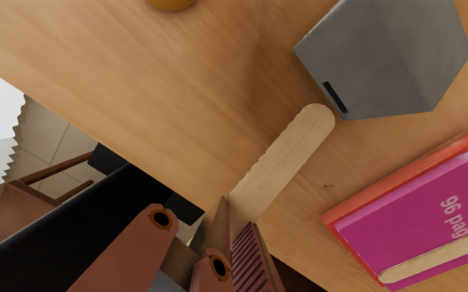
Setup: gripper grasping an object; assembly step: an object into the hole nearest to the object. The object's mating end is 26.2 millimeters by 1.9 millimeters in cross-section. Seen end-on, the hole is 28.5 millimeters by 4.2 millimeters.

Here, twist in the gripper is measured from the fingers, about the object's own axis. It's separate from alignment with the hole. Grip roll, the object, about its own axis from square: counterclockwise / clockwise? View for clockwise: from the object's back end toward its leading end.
Counterclockwise
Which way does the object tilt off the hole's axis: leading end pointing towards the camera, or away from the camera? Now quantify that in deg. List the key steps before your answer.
If it were straight, the object would be seen about 50° from end-on
It's seen about 56° from end-on
Its back end leans 56 - 50 = 6° away from the camera, so its leading end points towards the camera
So: 6° towards
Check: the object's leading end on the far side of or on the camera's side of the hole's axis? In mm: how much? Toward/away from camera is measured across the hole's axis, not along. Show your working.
Leading end at x=327, y=107, hole at x=335, y=98
Gap along the axis ≈ 3.4 mm
Pushed straight in, it lands at x=329, y=104
Its miss has a component of 8.5 px away from the camera
Scale that way ≈ 1.12 px/mm
Offset = 8.5 / 1.12 = 7.6 mm
So: 7.6 mm to the far side
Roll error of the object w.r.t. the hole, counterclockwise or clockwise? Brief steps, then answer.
Across its leading end, its midline runs from x=320, y=102 to x=334, y=112
Matched to the hole, that would run from x=322, y=101 to x=331, y=113
So it's rolled about 22° counterclockwise
So: Counterclockwise
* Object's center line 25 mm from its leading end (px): x=305, y=132
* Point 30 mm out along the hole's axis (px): x=310, y=129
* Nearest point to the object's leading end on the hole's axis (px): x=333, y=101
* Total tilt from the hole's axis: 6°
